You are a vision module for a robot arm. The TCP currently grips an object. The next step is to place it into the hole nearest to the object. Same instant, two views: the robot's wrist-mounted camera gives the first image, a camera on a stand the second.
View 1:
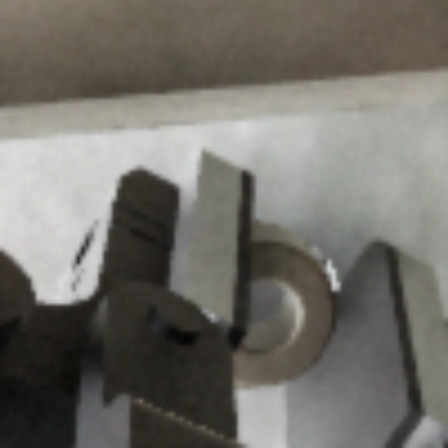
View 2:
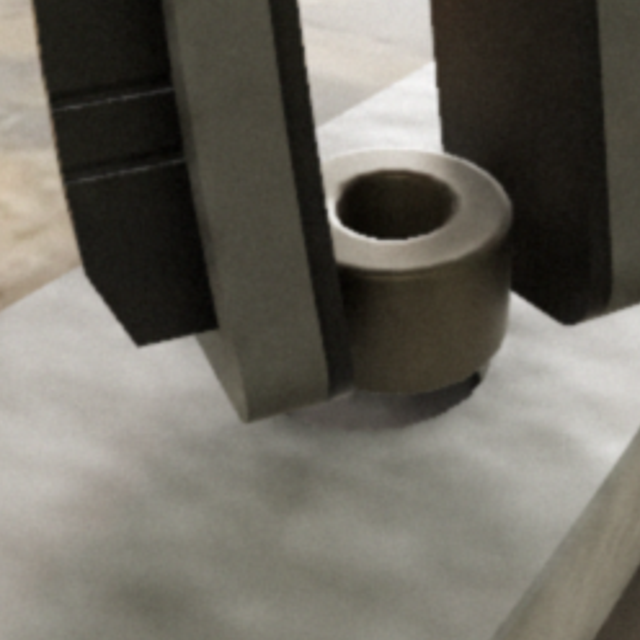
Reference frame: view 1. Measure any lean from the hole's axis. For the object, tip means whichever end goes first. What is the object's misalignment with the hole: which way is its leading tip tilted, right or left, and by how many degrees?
Left, 2 degrees
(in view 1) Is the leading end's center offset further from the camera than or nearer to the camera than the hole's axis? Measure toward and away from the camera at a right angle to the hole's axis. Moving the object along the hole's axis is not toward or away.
Nearer
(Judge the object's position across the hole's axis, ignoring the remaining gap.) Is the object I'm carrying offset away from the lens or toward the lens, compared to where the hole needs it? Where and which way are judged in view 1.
It's offset toward the lens.
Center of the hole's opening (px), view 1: [254, 307]
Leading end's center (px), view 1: [250, 290]
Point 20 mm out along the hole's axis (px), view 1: [270, 358]
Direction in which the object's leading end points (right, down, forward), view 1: [-0.12, -0.30, 0.95]
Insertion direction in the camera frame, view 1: [-0.08, -0.29, 0.95]
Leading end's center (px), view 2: [395, 321]
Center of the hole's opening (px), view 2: [360, 339]
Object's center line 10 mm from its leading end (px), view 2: [392, 211]
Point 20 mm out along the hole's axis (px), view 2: [359, 110]
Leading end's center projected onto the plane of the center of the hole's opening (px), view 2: [395, 350]
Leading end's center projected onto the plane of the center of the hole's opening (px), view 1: [248, 284]
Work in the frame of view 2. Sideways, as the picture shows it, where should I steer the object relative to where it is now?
Further left
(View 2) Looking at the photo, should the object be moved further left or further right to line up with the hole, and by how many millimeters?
Further left, 2.7 mm
